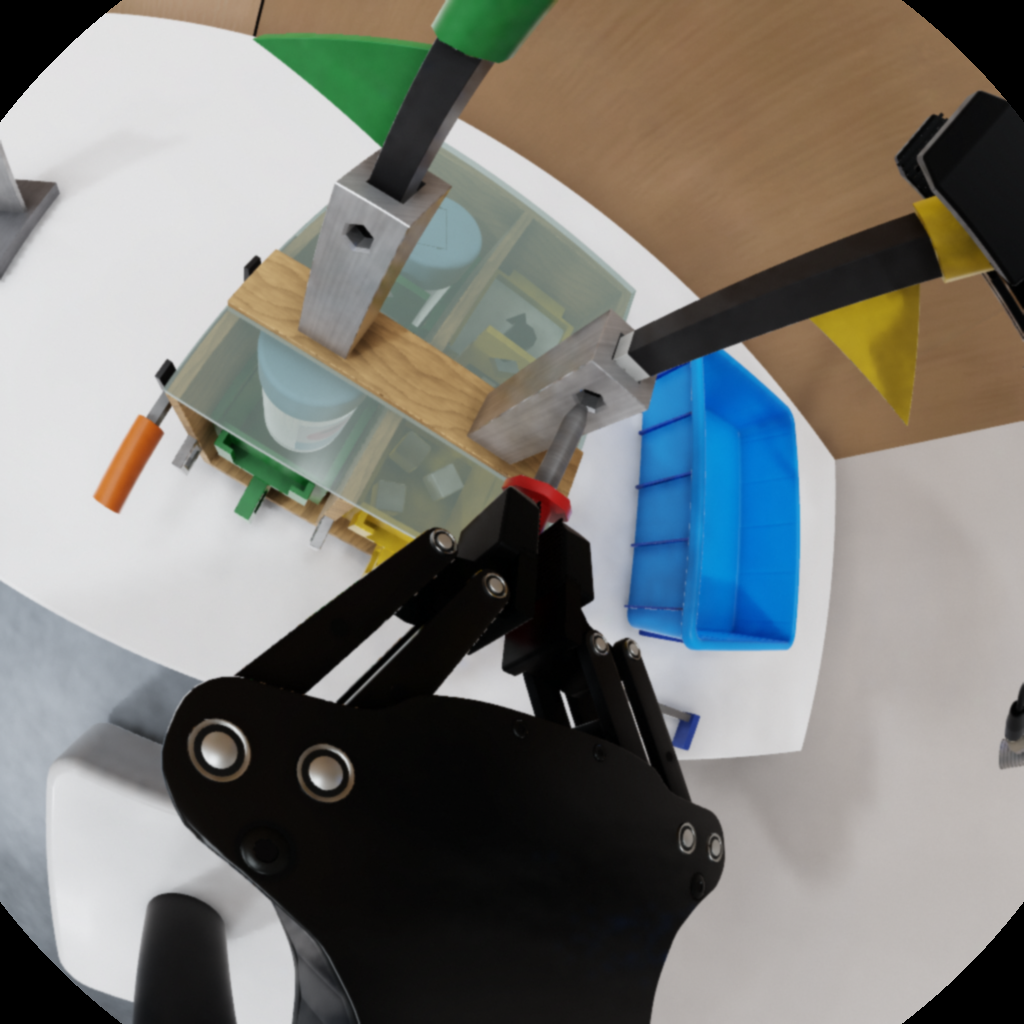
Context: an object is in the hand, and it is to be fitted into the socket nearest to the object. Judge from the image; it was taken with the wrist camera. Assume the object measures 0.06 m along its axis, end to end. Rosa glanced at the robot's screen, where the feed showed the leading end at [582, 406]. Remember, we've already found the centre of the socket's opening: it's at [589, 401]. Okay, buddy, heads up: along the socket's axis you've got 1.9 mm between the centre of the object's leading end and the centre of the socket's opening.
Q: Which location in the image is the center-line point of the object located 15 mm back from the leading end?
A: [559, 453]
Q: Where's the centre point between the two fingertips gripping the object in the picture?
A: [528, 512]
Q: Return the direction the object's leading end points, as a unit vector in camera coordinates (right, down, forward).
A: [0.43, -0.85, 0.30]
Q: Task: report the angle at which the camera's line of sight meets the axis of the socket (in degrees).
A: 54
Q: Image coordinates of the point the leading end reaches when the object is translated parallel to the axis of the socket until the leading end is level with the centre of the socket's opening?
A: [584, 401]
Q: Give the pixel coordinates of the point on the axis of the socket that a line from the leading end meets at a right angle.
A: [587, 406]
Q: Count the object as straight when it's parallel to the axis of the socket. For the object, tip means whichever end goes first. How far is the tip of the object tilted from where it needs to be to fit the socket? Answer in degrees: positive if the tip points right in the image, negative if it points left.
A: +4°
